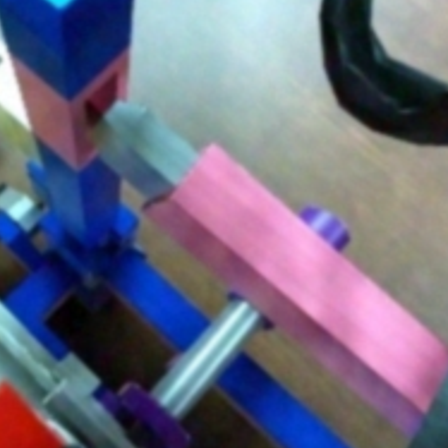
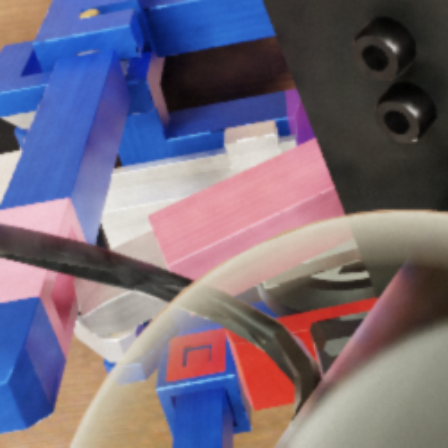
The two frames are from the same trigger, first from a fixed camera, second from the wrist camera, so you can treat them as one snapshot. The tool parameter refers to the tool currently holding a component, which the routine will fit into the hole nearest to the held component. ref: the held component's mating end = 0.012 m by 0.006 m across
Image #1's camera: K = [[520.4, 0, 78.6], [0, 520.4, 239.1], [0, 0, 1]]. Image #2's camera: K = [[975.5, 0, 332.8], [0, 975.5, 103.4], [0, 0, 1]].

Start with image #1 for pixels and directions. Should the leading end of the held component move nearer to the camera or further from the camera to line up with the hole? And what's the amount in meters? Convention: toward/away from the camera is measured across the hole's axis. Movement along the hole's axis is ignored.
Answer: further, 0.0053 m
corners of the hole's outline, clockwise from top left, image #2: [69, 225], [82, 259], [65, 331], [50, 295]
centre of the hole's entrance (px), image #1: [101, 115]
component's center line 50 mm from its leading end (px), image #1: [355, 334]
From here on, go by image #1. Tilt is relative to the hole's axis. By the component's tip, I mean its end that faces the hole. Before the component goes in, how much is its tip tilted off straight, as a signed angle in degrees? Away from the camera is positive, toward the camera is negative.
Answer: -18°
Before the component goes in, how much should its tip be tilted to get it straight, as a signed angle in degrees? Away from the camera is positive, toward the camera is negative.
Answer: +18°
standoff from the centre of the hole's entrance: 0.0022 m
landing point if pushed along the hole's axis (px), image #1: [90, 108]
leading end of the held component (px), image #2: [81, 306]
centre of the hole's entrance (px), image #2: [67, 276]
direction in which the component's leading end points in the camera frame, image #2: [-0.89, 0.41, -0.19]
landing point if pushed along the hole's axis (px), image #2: [66, 309]
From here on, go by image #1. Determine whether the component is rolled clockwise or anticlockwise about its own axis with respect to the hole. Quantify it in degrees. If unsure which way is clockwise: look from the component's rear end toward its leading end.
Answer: anticlockwise, 1 degree
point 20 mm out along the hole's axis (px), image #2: [202, 251]
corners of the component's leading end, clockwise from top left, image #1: [120, 94], [103, 117], [85, 138], [99, 119]
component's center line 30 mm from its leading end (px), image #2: [272, 215]
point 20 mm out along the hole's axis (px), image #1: [201, 201]
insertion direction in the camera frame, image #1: [-0.71, -0.67, 0.21]
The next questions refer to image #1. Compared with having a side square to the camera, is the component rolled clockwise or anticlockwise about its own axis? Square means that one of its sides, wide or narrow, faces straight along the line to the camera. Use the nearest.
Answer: clockwise
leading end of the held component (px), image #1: [101, 118]
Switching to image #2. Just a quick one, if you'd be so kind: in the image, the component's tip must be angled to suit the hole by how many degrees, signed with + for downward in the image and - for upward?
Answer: -15°
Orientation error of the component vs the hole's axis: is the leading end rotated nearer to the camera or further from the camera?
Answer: nearer
